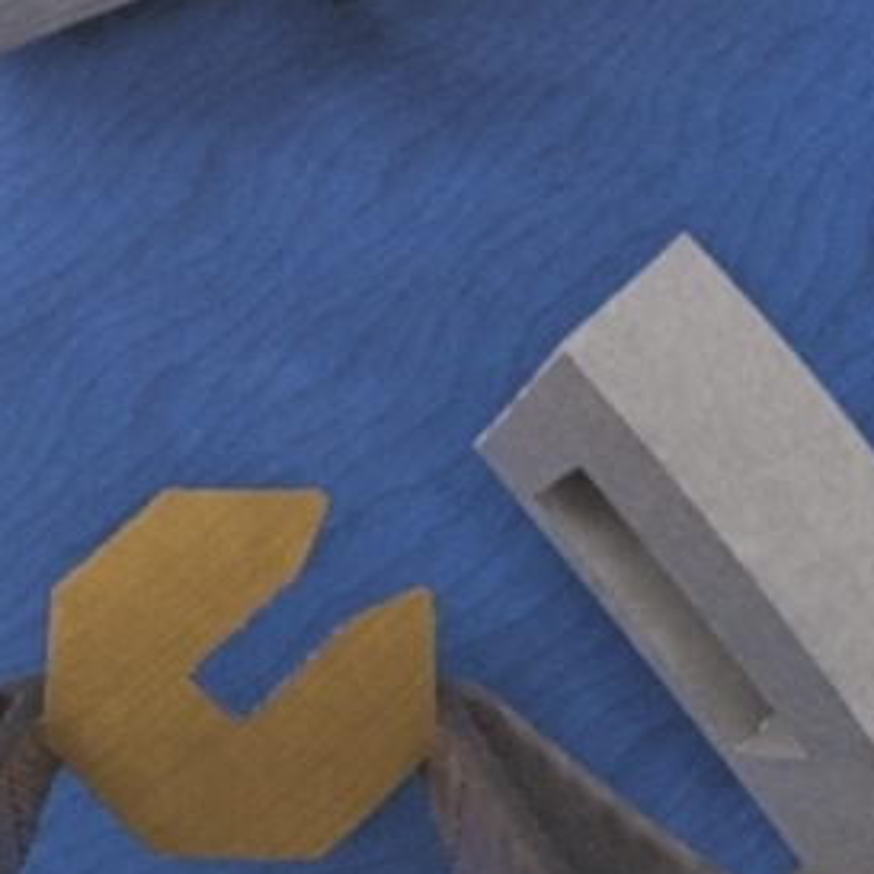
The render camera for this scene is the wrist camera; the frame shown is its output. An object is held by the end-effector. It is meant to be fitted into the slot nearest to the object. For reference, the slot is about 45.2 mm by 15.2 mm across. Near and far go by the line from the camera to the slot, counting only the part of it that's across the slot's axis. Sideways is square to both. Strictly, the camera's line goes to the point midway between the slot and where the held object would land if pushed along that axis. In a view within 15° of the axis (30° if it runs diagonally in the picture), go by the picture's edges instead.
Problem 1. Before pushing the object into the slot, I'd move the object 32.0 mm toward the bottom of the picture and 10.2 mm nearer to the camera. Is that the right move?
Not yet. Tilt the object's rear end 10° toward the top of the picture, pivoting on its leading end. Then make that move, and push it straight in.
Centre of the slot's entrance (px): (672, 627)
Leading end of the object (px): (368, 549)
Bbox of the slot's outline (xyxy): [533, 464, 810, 759]
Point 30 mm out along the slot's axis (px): (471, 810)
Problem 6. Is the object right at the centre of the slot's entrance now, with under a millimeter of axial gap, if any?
No
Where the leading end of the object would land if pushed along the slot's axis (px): (480, 462)
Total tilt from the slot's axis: 10°
